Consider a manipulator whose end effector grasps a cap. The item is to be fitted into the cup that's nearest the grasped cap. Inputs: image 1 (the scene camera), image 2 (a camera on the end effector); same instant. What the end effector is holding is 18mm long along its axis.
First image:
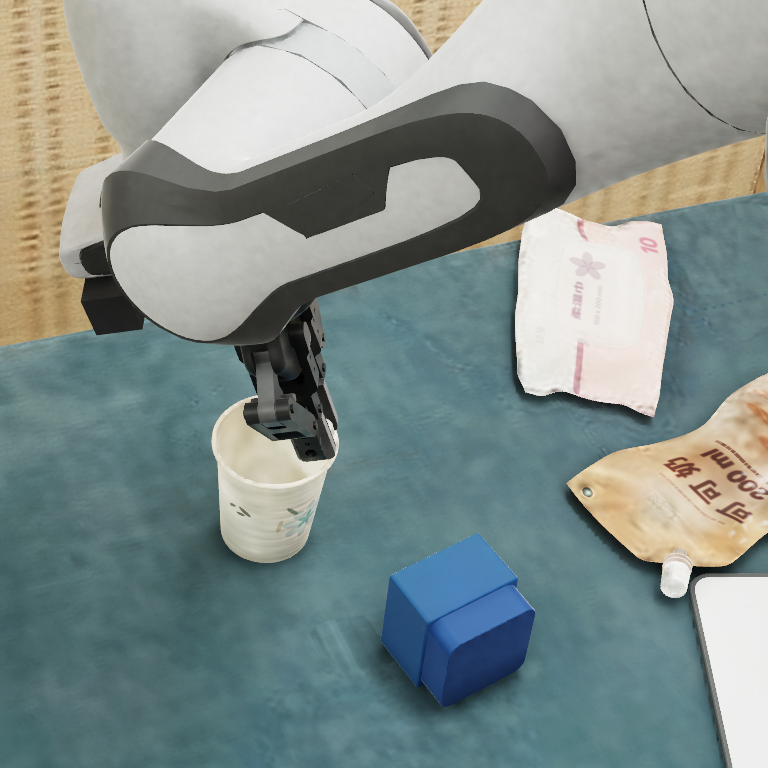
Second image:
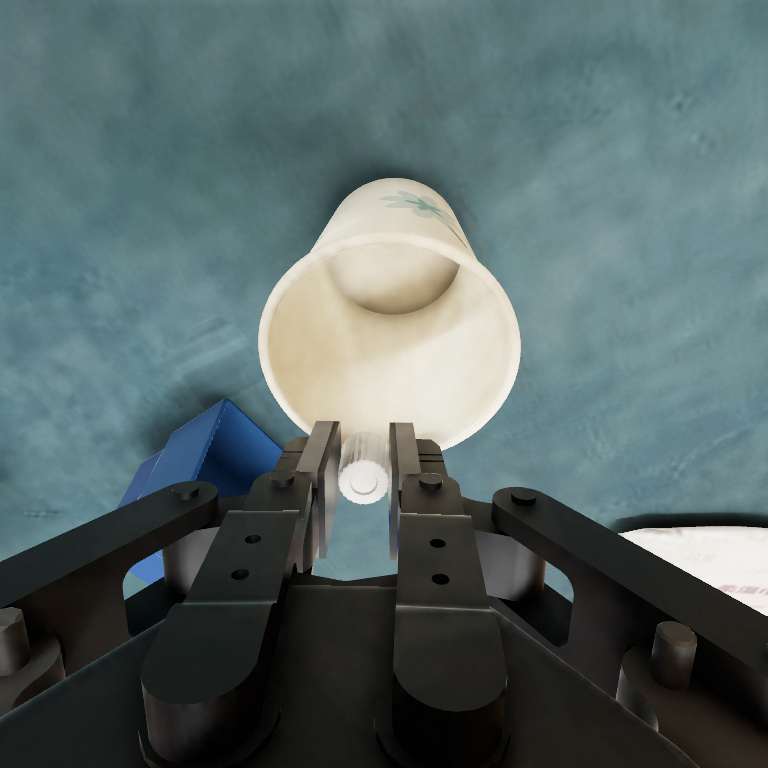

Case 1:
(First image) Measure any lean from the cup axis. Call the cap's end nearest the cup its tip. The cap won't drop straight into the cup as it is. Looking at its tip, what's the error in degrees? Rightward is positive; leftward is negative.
+14°

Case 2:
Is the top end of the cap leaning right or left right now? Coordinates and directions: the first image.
Left

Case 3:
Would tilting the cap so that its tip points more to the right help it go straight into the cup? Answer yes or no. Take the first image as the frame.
no

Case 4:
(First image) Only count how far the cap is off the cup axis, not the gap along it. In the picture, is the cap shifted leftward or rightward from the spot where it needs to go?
It's shifted rightward.

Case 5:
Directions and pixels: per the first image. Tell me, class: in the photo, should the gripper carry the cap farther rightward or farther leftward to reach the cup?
It should carry it farther leftward.

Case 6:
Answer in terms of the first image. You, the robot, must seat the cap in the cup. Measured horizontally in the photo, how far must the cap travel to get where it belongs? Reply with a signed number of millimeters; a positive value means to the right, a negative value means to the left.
-29.4 mm

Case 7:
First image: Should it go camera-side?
No.

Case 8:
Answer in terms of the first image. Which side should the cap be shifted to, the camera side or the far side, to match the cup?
The far side, 6.8 mm.

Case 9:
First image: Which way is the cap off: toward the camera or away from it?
Toward the camera, 6.8 mm.
